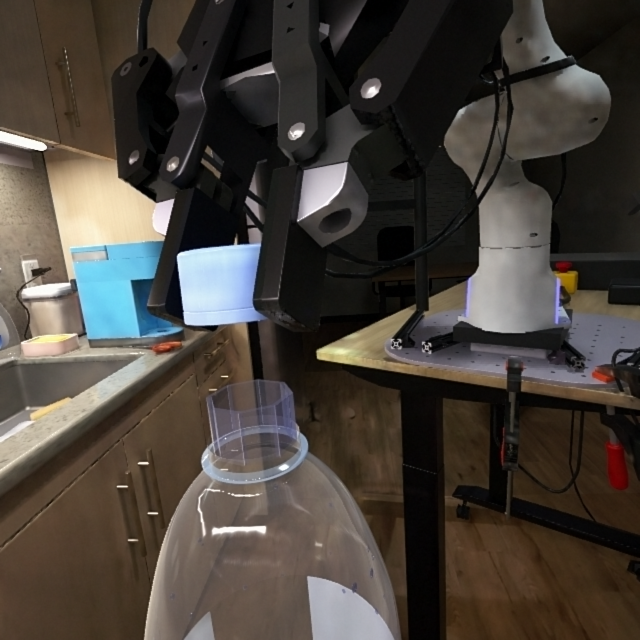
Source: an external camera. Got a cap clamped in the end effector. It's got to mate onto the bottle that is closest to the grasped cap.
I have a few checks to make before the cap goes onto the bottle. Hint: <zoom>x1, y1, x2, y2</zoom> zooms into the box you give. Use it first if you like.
<zoom>140, 180, 420, 460</zoom>
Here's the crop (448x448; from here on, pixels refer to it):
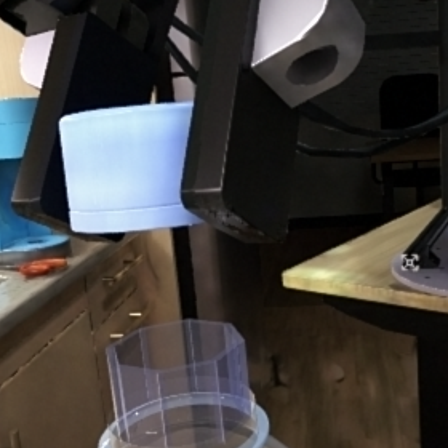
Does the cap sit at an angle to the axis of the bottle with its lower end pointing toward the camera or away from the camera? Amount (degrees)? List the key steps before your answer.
If it were straight, the cap would be seen about 79° from end-on
It's seen about 84° from end-on
Its back end leans 84 - 79 = 5° away from the camera, so its lower end points toward the camera
Answer: toward, 5 deg
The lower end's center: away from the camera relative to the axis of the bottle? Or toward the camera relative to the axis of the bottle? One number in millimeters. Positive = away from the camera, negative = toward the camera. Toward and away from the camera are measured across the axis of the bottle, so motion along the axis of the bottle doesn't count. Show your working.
Lower end at (162, 218), bottle at (174, 343)
Gap along the axis ≈ 22.3 mm
Pushed straight on, it lands at (176, 340)
Its miss has a component of 3.3 px away from the camera
Scale that way ≈ 2.05 px/mm
Offset = 3.3 / 2.05 = 1.6 mm
Answer: 1.6
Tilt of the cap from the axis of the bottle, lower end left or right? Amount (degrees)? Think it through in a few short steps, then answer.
Lower end at (162, 218)
10 mm back along its center line: (155, 160)
If it were straight, that would be at (156, 160)
The difference has a component of 0.3 px left
At about 6.0 px/mm, that's 0.3 / 6.0 = 0.0 mm
Its back end leans asin(0.0 / 10) = 0° that way
Answer: 0 deg
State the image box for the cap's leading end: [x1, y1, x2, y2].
[72, 206, 249, 233]
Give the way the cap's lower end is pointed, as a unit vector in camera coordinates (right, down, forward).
[0.10, 0.99, 0.13]
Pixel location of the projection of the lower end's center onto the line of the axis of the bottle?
(160, 220)
